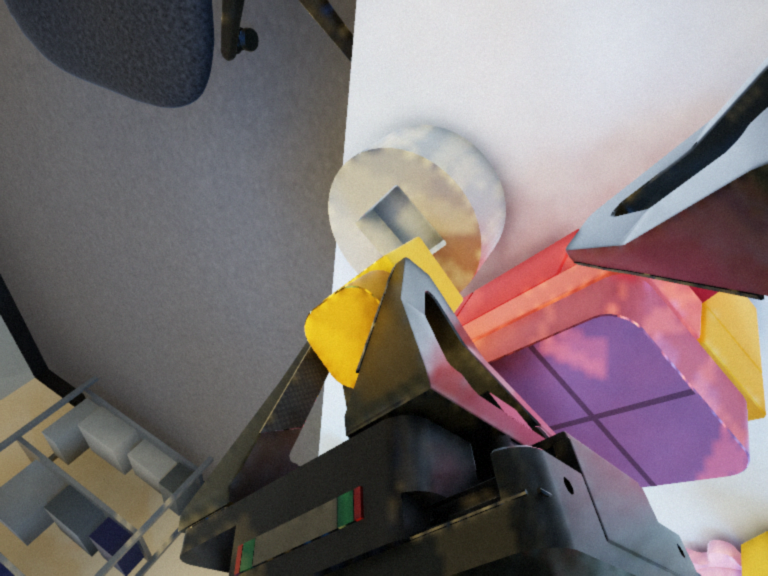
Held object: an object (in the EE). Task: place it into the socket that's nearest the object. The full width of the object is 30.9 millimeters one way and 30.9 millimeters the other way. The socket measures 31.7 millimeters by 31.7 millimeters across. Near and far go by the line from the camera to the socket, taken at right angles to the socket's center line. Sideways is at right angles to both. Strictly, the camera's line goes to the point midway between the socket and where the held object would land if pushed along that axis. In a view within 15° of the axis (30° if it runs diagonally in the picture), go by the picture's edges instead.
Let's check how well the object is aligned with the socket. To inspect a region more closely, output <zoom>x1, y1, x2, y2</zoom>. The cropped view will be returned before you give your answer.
<zoom>220, 110, 570, 460</zoom>
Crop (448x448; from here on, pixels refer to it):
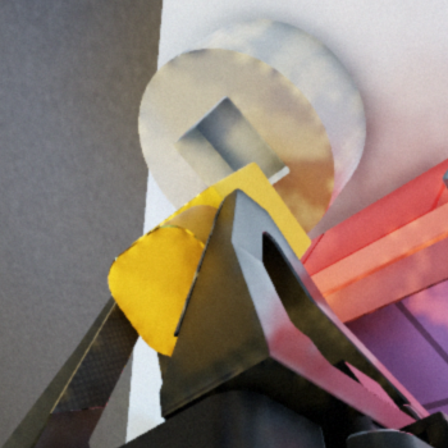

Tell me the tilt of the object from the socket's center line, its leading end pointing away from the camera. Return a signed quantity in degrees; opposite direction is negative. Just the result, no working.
+21

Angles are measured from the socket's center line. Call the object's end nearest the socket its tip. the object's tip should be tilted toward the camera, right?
yes

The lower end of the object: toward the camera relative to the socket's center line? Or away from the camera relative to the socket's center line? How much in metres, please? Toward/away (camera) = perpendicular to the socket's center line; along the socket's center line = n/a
0.0017 m away

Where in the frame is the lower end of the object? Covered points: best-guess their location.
[245, 227]

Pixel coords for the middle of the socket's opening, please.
[228, 157]

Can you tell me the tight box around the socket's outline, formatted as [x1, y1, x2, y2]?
[171, 94, 291, 213]

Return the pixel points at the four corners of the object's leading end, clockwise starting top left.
[181, 213], [254, 160], [313, 243], [236, 290]

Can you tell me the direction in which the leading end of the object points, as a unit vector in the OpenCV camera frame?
[0.35, -0.26, 0.90]

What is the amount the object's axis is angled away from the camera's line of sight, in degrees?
23

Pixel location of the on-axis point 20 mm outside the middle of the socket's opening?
[198, 186]

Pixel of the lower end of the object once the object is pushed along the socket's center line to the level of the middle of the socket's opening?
[268, 200]
